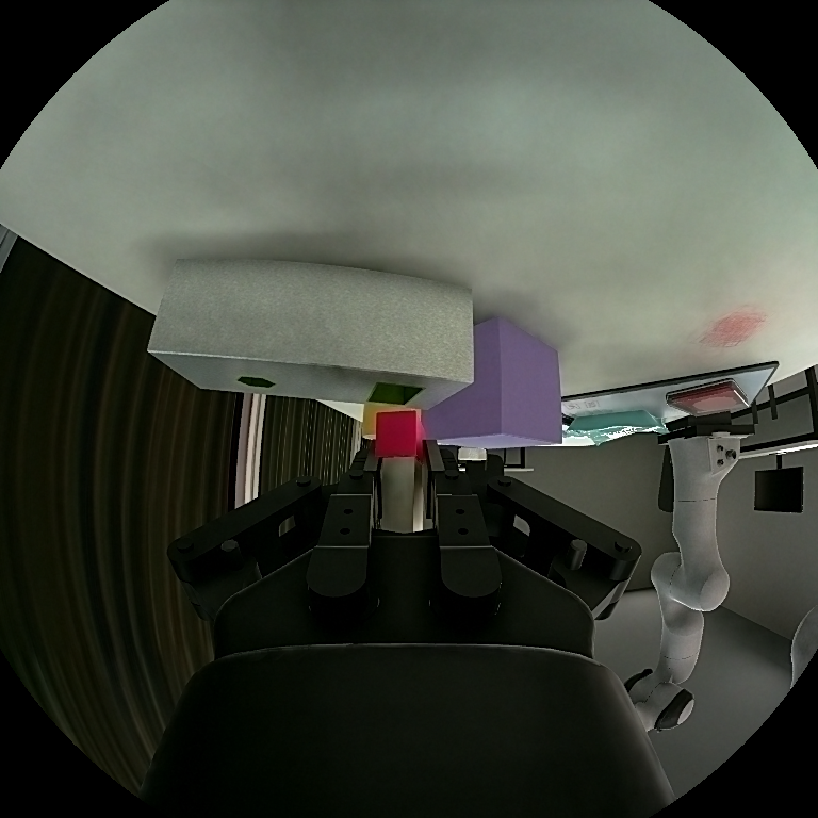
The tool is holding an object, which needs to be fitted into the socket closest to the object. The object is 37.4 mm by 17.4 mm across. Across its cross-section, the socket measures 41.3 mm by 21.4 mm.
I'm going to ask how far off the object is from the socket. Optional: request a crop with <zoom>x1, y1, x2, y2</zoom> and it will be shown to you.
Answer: <zoom>310, 320, 550, 560</zoom>
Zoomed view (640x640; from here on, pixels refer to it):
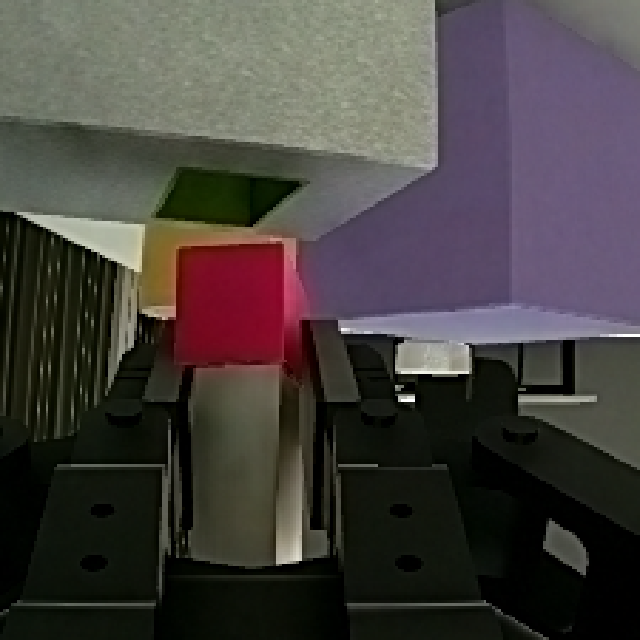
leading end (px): (249, 277)
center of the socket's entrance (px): (221, 201)
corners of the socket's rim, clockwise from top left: (182, 169), (303, 182), (251, 226), (155, 217)
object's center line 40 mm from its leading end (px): (250, 501)
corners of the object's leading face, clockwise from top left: (176, 247), (283, 240), (309, 301), (223, 306)
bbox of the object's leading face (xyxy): [176, 240, 309, 306]
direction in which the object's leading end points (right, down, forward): [-0.01, -0.94, 0.33]
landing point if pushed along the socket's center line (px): (254, 189)
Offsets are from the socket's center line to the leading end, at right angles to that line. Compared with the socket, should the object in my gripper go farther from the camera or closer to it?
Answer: It should go farther from the camera.
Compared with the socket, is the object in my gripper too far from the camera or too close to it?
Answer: It's too close to the camera.
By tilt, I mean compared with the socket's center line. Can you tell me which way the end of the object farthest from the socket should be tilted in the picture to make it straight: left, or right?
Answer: Left
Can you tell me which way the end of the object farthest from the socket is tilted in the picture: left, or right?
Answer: Right
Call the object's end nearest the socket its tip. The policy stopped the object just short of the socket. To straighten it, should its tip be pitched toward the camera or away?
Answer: Its tip should be pitched toward the camera.
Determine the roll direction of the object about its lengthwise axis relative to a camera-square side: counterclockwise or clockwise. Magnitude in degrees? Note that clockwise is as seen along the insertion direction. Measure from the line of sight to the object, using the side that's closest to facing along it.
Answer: counterclockwise, 10 degrees
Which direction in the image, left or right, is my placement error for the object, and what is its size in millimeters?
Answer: Right, 6.0 mm
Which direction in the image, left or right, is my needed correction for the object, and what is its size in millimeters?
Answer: Left, 6.0 mm
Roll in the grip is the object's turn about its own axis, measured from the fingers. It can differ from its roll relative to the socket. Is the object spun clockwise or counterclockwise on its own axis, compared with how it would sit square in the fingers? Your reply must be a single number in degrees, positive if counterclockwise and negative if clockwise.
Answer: 10
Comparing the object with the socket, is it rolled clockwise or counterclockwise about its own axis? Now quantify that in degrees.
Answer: counterclockwise, 23 degrees
